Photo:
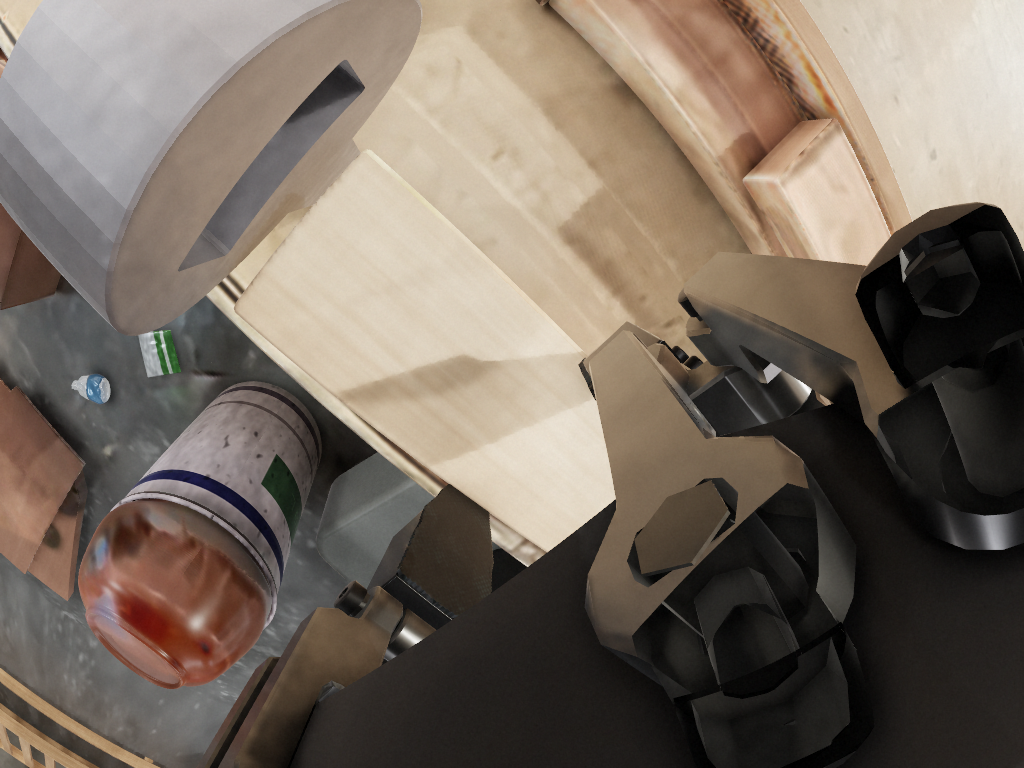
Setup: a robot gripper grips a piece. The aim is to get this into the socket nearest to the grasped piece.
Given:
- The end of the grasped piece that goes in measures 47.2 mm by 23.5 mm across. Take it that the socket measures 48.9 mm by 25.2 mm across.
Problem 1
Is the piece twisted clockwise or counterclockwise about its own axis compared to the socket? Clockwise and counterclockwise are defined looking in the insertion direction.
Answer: clockwise
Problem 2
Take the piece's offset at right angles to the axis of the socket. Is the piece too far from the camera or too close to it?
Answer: Too far from the camera, by 22.0 mm.
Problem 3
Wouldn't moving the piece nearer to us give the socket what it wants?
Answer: Yes
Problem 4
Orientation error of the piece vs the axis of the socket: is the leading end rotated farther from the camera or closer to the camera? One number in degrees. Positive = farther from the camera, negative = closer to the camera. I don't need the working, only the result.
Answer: 1
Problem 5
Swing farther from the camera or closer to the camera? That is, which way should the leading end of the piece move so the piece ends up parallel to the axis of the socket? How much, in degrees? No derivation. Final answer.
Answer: closer, 1°
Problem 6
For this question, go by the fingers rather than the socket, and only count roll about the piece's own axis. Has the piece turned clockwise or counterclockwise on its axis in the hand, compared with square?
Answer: clockwise
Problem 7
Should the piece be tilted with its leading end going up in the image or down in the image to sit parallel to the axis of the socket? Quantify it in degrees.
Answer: 0°
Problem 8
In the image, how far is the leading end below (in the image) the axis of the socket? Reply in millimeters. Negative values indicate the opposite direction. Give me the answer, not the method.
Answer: 5.2
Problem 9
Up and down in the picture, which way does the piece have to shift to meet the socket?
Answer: Up
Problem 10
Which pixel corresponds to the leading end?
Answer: [303, 228]
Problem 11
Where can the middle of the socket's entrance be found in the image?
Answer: [272, 168]
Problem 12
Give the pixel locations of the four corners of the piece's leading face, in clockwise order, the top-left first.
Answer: [366, 145], [372, 162], [258, 297], [229, 309]
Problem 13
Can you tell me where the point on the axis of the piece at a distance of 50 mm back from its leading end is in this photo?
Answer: [453, 359]
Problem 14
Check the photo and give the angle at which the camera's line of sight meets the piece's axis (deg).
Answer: 80°
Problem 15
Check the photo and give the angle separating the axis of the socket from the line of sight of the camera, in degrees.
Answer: 73°
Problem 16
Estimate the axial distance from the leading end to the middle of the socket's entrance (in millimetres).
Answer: 9.8 mm
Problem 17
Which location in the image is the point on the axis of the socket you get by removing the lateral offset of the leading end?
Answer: [306, 198]
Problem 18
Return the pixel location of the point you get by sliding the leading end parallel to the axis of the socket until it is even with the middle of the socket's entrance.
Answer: [275, 203]
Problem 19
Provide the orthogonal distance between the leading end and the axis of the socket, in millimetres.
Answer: 22.6 mm
